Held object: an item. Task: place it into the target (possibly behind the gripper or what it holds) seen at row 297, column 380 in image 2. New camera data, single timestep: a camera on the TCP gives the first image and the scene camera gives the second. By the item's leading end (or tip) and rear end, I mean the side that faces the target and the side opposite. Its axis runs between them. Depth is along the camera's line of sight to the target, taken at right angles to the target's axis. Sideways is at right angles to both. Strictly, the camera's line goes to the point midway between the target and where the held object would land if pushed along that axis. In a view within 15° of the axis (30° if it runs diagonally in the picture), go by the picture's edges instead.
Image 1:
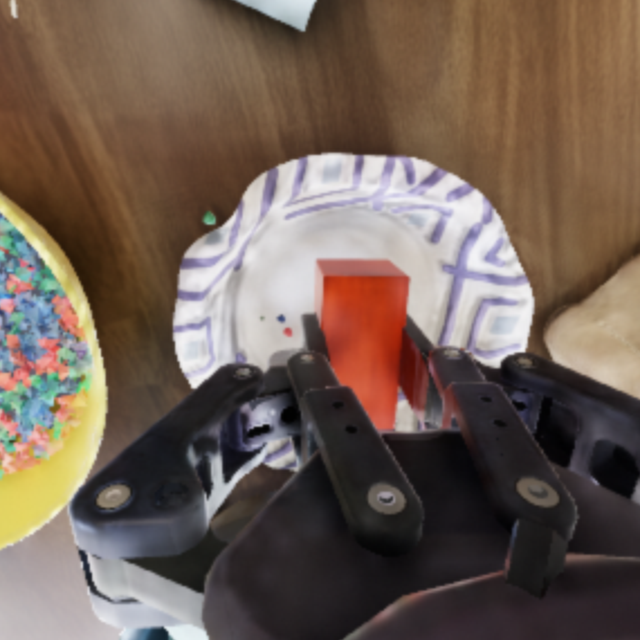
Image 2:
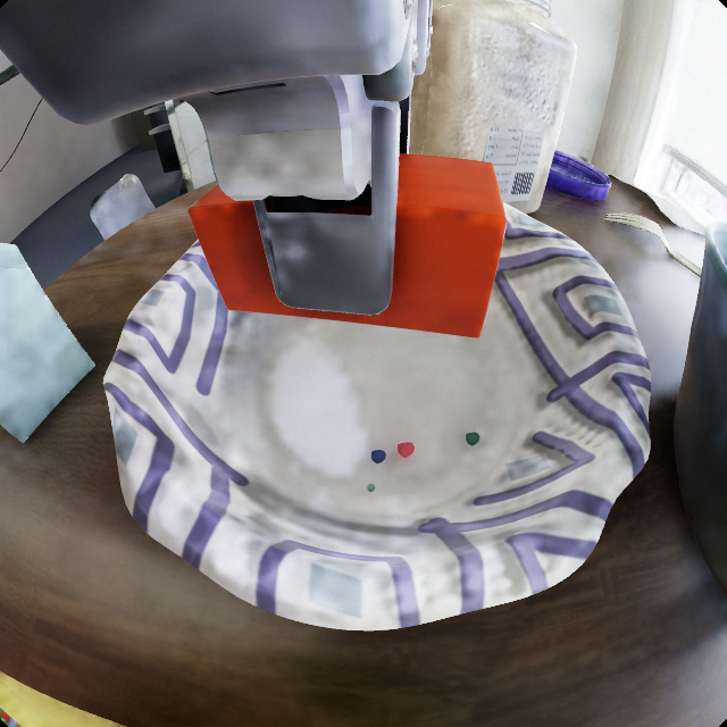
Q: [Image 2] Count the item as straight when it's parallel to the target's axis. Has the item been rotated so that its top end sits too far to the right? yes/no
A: no
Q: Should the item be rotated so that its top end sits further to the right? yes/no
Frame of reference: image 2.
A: yes
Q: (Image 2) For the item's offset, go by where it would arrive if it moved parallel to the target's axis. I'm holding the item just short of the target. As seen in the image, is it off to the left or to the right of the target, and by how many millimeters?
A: To the left, 5.6 mm
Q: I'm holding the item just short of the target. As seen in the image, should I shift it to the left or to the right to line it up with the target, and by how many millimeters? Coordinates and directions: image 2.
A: To the right, 5.6 mm
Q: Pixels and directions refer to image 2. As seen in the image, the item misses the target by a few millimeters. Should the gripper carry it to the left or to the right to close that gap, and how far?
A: To the right, 5.6 mm
